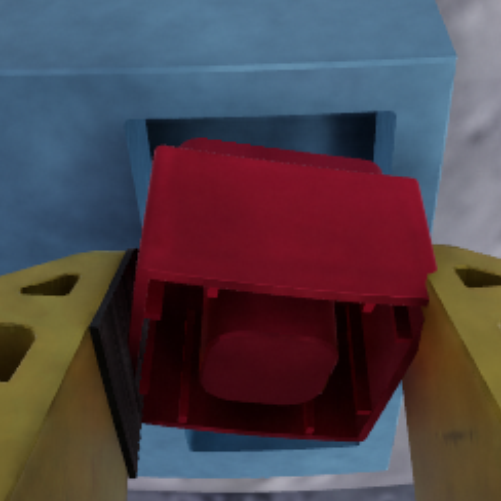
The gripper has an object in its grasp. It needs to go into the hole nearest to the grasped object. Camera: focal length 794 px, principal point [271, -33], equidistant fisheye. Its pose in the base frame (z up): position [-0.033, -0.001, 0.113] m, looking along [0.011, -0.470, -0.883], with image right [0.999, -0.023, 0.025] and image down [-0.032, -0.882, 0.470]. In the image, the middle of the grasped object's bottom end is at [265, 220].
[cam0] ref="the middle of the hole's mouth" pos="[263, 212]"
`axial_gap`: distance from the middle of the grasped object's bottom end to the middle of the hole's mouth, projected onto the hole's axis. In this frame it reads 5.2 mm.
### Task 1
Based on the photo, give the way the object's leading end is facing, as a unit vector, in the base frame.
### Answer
[0.01, 0.00, -1.00]

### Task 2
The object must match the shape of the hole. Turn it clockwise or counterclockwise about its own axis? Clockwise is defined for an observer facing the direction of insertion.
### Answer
Counterclockwise

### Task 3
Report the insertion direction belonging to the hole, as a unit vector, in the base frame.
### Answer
[0.00, 0.00, -1.00]

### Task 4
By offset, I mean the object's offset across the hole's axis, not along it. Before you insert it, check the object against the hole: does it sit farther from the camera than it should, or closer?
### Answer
Closer

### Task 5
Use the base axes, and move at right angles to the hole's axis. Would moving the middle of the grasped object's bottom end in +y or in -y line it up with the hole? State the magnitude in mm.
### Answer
3.8 mm -y

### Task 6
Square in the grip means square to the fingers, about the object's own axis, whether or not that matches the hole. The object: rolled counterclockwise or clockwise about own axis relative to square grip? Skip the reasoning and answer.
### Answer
Clockwise
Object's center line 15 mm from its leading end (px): [266, 308]
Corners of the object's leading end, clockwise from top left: [178, 132], [388, 160], [338, 290], [157, 269]
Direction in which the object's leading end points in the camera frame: [-0.01, -0.47, 0.88]
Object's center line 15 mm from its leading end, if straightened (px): [268, 308]
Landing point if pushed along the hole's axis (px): [265, 193]
